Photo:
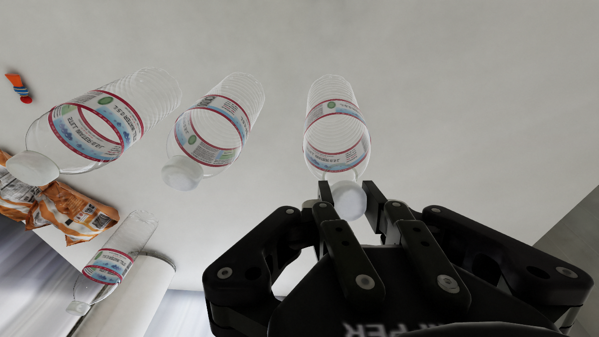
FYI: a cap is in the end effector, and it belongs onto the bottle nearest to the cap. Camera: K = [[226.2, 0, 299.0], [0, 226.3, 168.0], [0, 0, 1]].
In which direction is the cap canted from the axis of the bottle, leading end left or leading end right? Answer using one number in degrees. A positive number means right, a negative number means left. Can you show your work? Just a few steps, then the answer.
Leading end at (345, 198)
10 mm back along its center line: (347, 203)
If it were straight, that would be at (346, 208)
The difference has a component of 1.9 px right
At about 1.46 px/mm, that's 1.9 / 1.46 = 1.3 mm
Its back end leans asin(1.3 / 10) = 7° that way, so its leading end points left
So: -7

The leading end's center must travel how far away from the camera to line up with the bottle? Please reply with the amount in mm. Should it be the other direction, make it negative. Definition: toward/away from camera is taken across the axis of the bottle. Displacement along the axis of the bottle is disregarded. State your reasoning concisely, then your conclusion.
Leading end at (345, 198), bottle at (341, 186)
Gap along the axis ≈ 7.4 mm
Pushed straight on, it lands at (344, 191)
Its miss has a component of 5.7 px farther from the camera
Scale that way ≈ 0.97 px/mm
Offset = 5.7 / 0.97 = 5.9 mm
So: -5.9

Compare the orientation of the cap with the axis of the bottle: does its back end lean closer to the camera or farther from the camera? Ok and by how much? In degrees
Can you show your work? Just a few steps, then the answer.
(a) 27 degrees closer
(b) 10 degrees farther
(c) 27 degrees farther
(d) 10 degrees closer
Leading end at (345, 198)
10 mm back along its center line: (347, 203)
If it were straight, that would be at (346, 208)
The difference has a component of 4.5 px closer to the camera
At about 0.99 px/mm, that's 4.5 / 0.99 = 4.5 mm
Its back end leans asin(4.5 / 10) = 27° that way, so its leading end points farther from the camera
So: a
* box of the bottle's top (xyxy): [326, 174, 356, 197]
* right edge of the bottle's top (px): (356, 184)
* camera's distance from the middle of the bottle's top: 17.2 cm
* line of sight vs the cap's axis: 20 degrees
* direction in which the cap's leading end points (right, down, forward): [0.01, -0.17, 0.99]
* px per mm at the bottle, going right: 1.4
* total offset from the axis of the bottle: 6.0 mm
